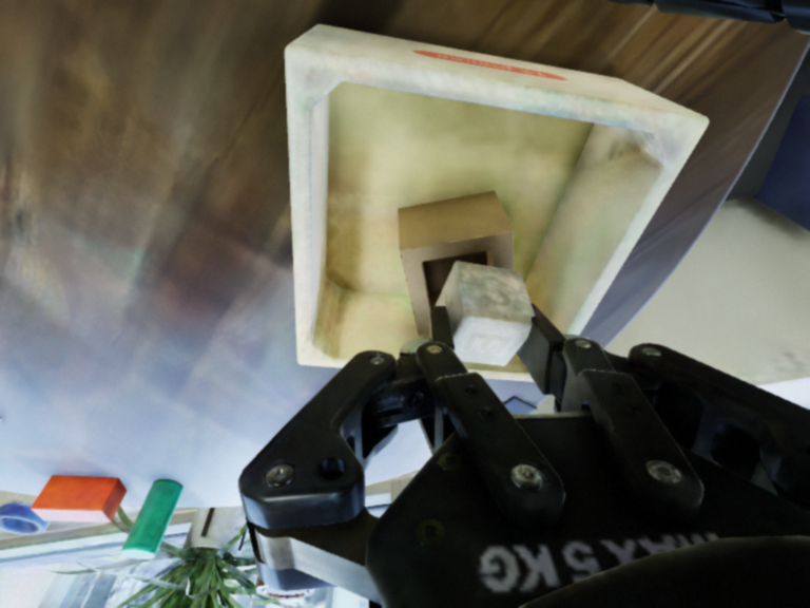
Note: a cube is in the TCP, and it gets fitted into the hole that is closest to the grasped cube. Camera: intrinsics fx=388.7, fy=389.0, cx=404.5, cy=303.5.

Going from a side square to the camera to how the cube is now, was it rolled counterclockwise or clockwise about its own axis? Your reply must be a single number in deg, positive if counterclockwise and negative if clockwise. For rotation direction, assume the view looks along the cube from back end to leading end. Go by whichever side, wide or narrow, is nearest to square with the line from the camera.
-29.7
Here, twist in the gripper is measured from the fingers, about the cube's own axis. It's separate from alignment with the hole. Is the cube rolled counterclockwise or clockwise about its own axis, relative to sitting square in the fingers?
clockwise
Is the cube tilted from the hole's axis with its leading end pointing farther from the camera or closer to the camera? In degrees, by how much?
closer, 7.8°
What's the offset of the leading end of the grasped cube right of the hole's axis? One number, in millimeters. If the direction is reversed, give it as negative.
+6
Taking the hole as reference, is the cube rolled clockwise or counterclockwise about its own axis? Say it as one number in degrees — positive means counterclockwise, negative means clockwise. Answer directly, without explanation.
-24.0
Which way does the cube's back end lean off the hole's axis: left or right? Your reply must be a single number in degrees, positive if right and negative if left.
-2.1
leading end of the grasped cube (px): (475,289)
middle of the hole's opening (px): (459,284)
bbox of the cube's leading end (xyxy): [433, 259, 521, 314]
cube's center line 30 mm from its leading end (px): (487,343)
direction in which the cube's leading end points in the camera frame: [-0.03, -0.75, 0.66]
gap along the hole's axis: 6 mm
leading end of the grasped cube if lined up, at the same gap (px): (461,292)
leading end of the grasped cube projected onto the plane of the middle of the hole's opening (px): (473,280)
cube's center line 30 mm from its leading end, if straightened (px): (488,336)
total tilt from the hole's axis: 8.0°
